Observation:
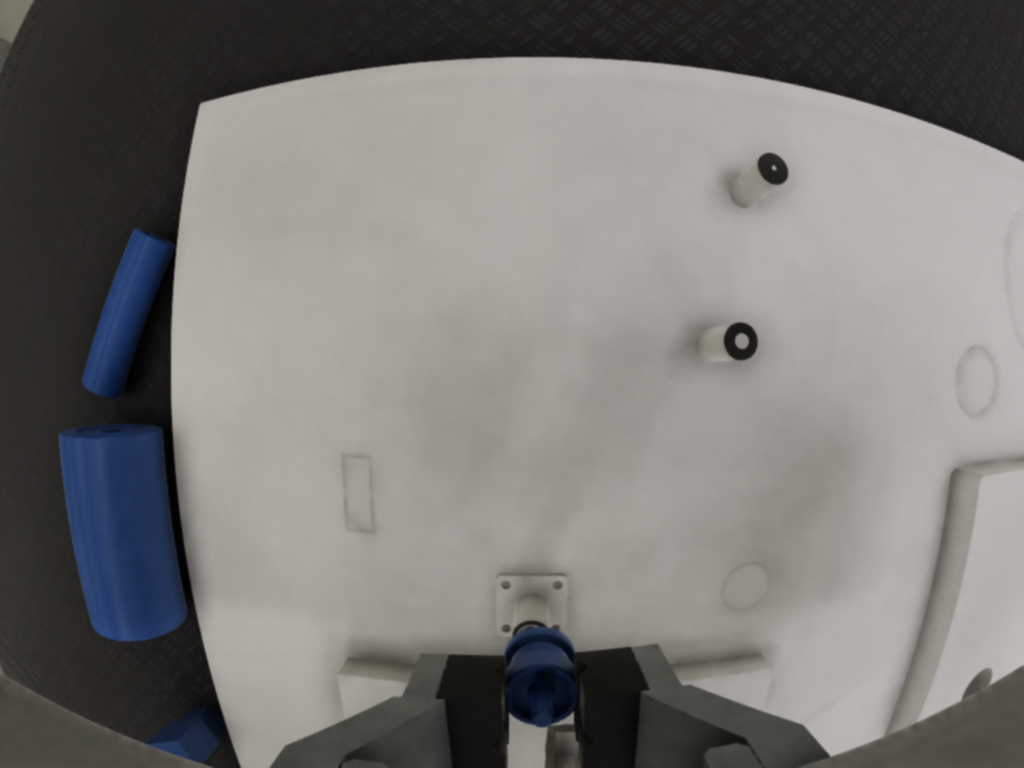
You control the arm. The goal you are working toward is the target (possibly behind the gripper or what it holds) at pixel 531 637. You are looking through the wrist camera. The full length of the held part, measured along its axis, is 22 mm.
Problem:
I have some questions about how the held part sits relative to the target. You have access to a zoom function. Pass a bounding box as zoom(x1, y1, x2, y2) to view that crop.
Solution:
zoom(440, 570, 620, 750)
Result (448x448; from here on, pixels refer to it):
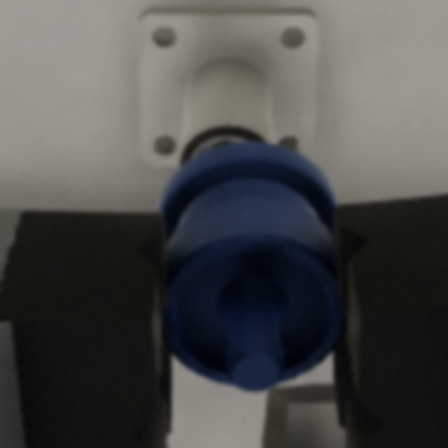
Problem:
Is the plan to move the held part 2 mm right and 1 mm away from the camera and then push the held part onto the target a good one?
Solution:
Not yet. That move goes the wrong way. Swing the held part's back end 4.4° away from the camera, pivoting on its leading end. Move the held part 2 mm left and 1 mm away from the camera. Then guide it straight on.
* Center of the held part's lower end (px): (247, 217)
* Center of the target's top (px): (227, 169)
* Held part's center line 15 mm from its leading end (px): (253, 315)
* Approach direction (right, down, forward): [0.04, -0.03, 1.00]
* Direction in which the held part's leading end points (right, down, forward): [0.03, 0.05, 1.00]
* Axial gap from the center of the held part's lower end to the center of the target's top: 10 mm
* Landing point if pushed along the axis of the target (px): (246, 155)
